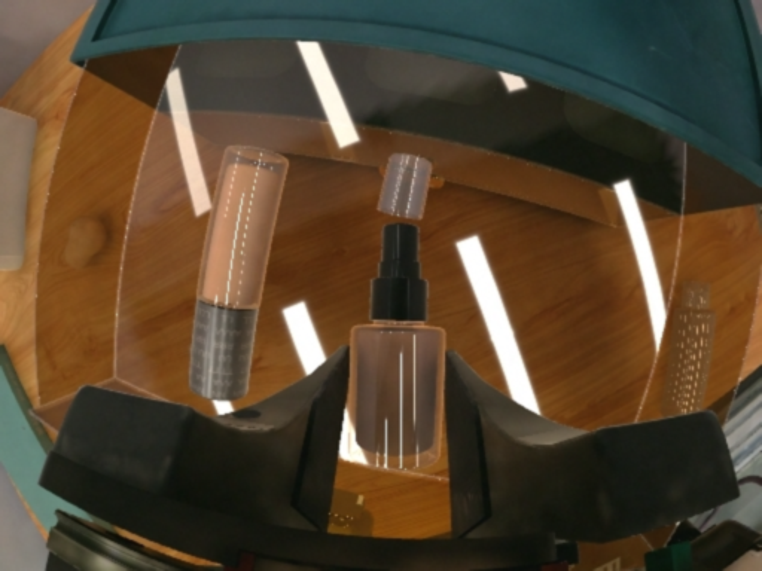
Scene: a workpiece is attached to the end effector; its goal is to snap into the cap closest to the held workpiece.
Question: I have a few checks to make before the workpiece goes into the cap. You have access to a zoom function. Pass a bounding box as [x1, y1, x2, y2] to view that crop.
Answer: [310, 160, 480, 330]
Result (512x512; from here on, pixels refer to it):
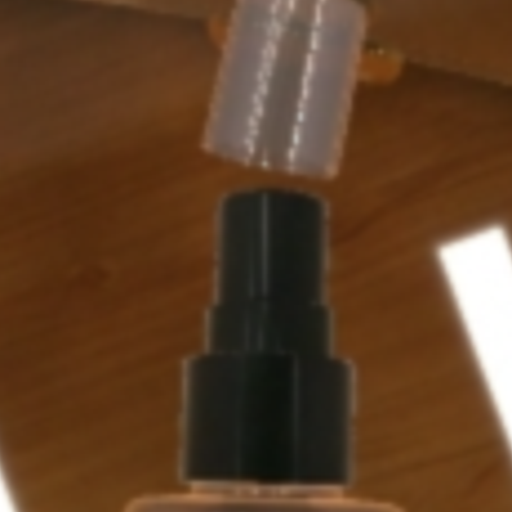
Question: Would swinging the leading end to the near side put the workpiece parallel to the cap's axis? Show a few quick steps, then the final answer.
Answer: If it were straight, the workpiece would be seen about 85° from end-on
It's seen about 75° from end-on
Its tail end leans 85 - 75 = 10° to the near side, so its leading end points to the far side
Answer: yes
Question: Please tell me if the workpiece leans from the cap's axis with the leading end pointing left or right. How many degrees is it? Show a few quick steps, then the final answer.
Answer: Leading end at (272, 201)
30 mm back along its center line: (267, 426)
If it were straight, that would be at (226, 420)
The difference has a component of 40.6 px right
At about 7.53 px/mm, that's 40.6 / 7.53 = 5.4 mm
Its tail end leans asin(5.4 / 30) = 10° that way, so its leading end points left
Answer: left, 10°
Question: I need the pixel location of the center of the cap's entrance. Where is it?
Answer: (269, 160)
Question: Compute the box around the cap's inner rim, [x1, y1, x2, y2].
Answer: [208, 145, 330, 175]
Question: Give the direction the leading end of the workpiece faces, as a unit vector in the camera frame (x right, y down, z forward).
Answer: [0.03, -0.99, 0.11]
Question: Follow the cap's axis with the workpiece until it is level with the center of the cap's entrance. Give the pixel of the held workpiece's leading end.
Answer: (281, 156)
